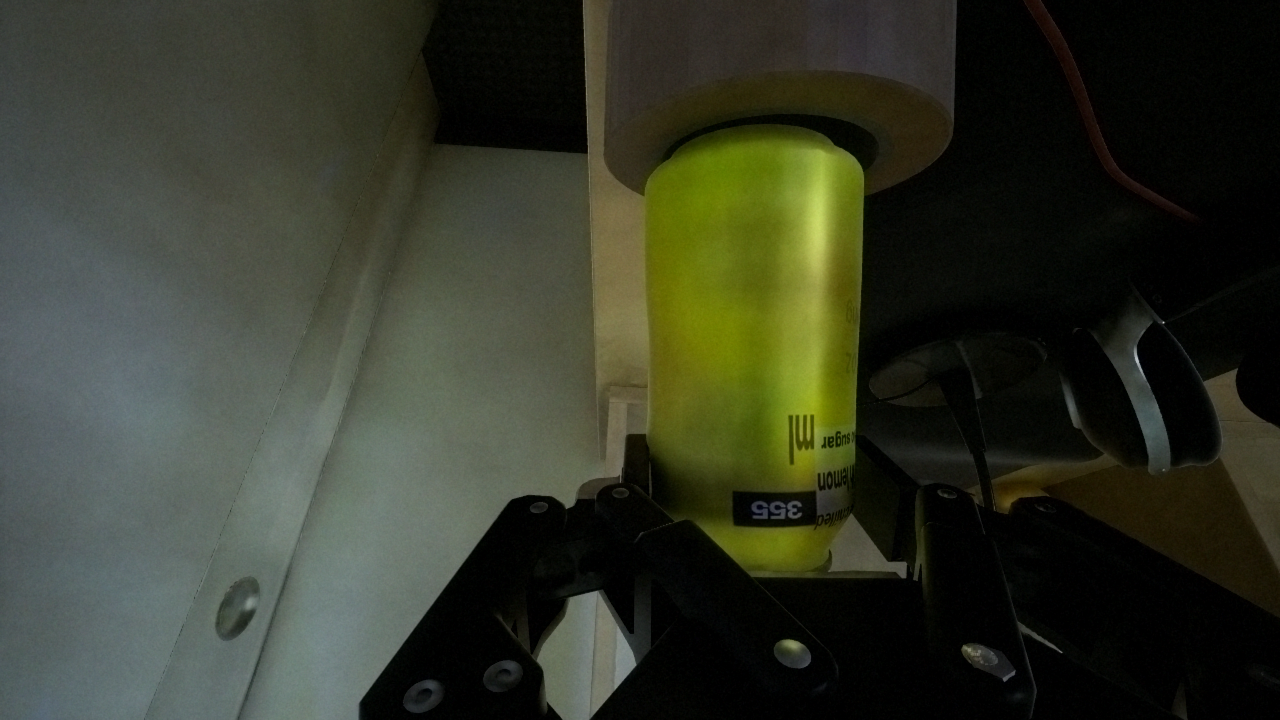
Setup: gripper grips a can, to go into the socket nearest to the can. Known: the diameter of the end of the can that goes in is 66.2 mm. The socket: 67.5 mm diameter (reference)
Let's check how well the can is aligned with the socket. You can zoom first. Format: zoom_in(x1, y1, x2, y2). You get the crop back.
zoom_in(390, 0, 1040, 650)
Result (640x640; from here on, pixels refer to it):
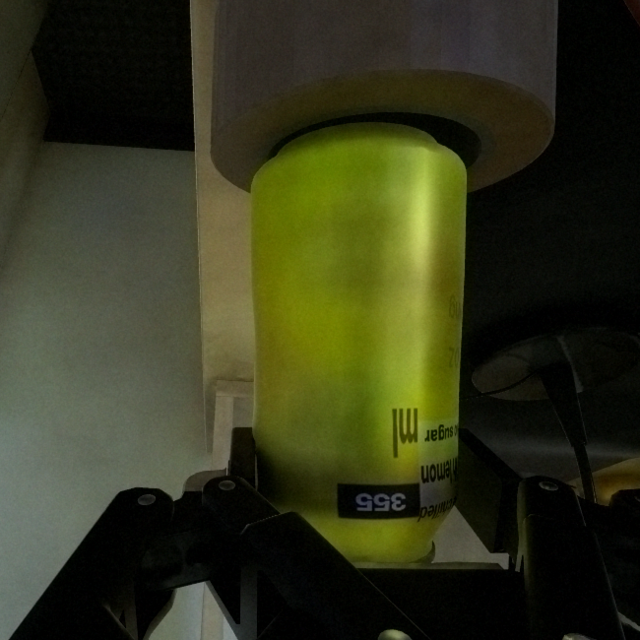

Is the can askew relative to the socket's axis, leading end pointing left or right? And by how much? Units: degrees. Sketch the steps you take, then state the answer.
Leading end at [354, 157]
50 mm back along its center line: [351, 314]
If it were straight, that would be at [350, 313]
The difference has a component of 0.8 px right
At about 3.2 px/mm, that's 0.8 / 3.2 = 0.2 mm
Its tail end leans asin(0.2 / 50) = 0° that way
Final answer: 0°

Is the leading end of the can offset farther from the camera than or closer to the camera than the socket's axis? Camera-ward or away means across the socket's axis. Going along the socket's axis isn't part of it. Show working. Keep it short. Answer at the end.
Leading end at [354, 157], socket at [368, 163]
Gap along the axis ≈ 0.1 mm
Pushed straight in, it lands at [354, 157]
Its miss has a component of 6.8 px closer to the camera
Scale that way ≈ 1.22 px/mm
Offset = 6.8 / 1.22 = 5.6 mm
Final answer: closer
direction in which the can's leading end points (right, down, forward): [0.02, -1.00, -0.01]
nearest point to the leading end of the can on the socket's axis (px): [368, 163]
